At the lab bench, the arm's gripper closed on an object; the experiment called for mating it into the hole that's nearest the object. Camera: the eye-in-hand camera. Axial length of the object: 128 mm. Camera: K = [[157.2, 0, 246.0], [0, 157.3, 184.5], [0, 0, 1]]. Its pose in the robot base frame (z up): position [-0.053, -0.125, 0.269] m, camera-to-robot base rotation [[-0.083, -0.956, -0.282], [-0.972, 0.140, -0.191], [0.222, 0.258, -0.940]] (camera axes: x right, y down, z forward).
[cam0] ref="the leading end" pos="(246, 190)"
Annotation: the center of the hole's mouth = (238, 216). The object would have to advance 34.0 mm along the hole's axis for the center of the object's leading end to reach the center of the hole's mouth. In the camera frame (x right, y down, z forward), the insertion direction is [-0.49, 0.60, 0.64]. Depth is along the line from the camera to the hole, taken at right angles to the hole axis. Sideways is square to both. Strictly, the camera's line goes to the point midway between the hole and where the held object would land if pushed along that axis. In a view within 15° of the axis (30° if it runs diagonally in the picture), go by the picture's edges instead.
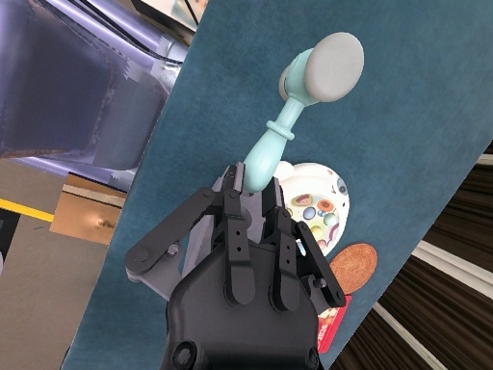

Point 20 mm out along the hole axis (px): (247, 207)
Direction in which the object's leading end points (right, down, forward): [-0.47, 0.81, 0.36]
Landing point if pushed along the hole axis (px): (231, 207)
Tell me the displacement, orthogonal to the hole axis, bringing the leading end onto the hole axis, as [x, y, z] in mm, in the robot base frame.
[-9.4, -5.9, 7.4]
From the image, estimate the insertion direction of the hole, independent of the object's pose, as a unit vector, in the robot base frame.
[-0.71, 0.44, -0.55]
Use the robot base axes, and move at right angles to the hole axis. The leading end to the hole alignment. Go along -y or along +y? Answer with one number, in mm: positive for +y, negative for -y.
-5.9
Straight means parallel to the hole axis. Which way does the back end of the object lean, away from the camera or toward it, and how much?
Away from the camera, 17.2 degrees.
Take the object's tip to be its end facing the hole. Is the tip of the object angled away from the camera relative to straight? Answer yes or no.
no
